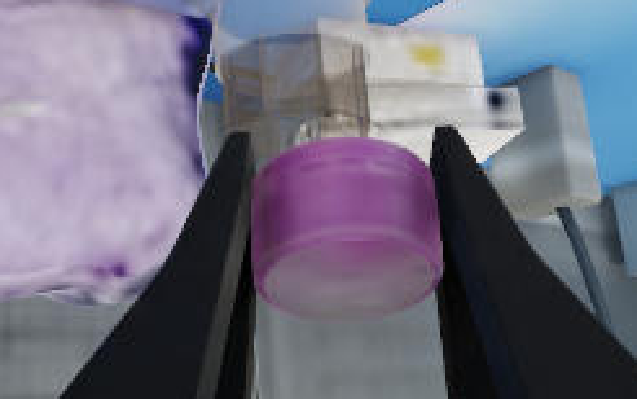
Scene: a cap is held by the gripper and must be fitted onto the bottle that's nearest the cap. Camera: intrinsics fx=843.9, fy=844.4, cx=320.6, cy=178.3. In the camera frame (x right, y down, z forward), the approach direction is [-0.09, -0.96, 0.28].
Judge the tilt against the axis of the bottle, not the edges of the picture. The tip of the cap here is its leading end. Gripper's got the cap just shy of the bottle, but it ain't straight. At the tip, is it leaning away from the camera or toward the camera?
Away
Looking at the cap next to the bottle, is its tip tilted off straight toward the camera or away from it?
Its tip is tilted off away from the camera.
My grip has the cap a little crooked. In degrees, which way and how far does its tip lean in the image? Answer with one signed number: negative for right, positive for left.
-2°
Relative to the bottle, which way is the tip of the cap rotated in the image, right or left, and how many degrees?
Right, 2 degrees
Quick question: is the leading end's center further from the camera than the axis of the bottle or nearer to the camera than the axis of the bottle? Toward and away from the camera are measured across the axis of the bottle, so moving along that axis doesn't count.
further
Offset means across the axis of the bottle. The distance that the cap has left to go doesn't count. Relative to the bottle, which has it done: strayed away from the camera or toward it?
away
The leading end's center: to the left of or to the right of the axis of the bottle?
right
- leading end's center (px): (342, 192)
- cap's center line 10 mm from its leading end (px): (346, 244)
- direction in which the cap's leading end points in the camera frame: [-0.05, -0.82, 0.58]
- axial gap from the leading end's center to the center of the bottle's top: 9 mm
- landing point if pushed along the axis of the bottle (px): (336, 138)
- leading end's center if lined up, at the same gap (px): (303, 190)
